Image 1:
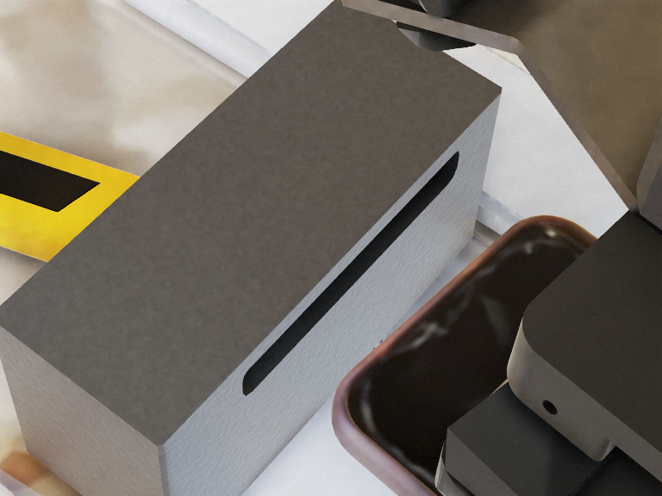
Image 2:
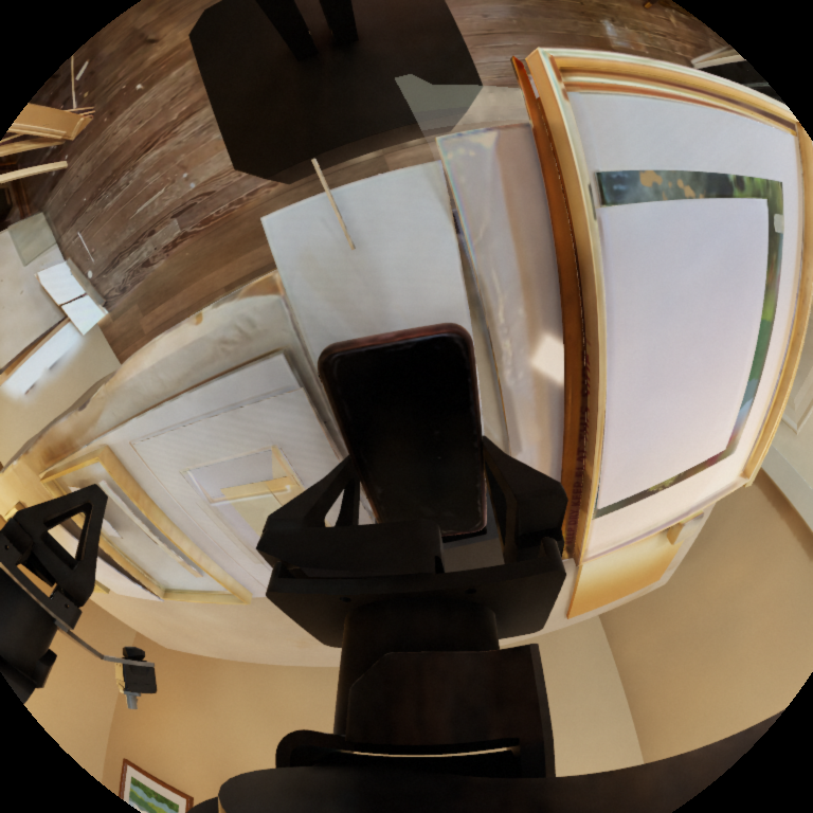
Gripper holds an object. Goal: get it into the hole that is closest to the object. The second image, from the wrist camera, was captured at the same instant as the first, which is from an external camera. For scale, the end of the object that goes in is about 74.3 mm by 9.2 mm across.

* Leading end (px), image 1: (429, 303)
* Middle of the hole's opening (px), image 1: (355, 269)
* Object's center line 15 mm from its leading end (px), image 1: (484, 347)
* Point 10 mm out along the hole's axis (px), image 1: (392, 294)
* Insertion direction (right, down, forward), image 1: [-0.78, -0.53, 0.32]
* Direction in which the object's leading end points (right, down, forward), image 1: [-0.73, -0.59, 0.35]
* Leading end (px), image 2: (435, 533)
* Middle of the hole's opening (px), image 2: (438, 538)
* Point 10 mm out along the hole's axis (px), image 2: (435, 531)
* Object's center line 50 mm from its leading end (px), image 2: (424, 488)
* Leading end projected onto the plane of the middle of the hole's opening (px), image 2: (441, 547)
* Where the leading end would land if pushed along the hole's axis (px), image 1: (353, 252)
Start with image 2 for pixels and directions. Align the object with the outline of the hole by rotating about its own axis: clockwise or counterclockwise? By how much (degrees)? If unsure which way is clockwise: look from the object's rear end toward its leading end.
Counterclockwise, 3 degrees
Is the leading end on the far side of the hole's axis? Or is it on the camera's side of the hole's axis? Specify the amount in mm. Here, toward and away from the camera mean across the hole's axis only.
Camera's side, 8.8 mm
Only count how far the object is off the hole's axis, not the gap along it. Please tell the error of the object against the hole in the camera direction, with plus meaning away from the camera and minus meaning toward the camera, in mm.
-8.8 mm
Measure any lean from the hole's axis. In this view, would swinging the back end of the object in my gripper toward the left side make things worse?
No
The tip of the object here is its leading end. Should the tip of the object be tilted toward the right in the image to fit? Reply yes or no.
yes
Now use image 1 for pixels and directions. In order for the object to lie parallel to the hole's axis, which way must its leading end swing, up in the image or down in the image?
Down
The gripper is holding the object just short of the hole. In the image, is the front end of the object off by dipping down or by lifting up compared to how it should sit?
up
